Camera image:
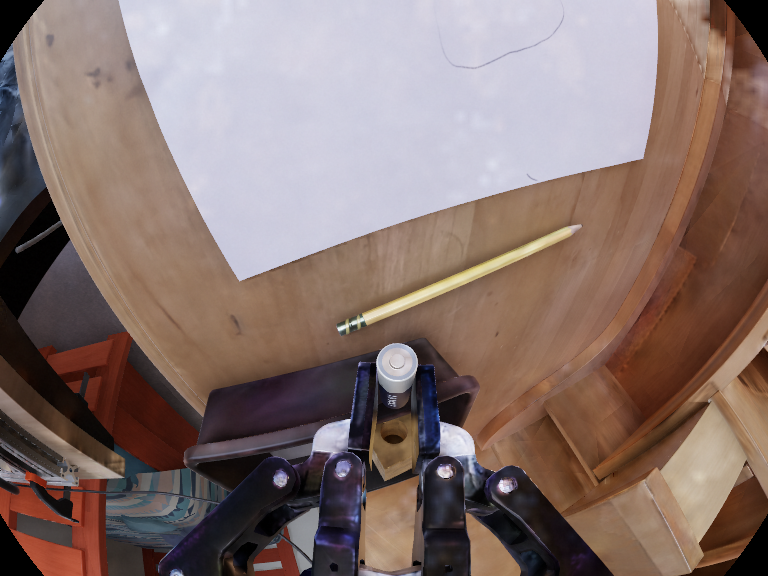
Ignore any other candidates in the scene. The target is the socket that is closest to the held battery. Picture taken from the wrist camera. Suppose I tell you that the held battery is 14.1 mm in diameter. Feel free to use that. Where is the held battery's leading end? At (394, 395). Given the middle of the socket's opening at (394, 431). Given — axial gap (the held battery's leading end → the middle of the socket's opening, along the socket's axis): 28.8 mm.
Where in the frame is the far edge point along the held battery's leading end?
(395, 381)
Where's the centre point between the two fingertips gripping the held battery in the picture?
(395, 378)
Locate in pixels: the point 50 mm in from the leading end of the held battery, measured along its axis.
(397, 360)
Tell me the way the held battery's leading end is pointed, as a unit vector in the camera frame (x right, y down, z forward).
[0.01, 0.55, 0.83]
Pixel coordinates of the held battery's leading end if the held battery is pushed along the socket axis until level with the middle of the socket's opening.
(393, 419)
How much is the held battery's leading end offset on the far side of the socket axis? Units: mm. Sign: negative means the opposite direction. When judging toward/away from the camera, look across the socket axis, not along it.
8
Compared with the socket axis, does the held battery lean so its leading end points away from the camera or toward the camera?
away
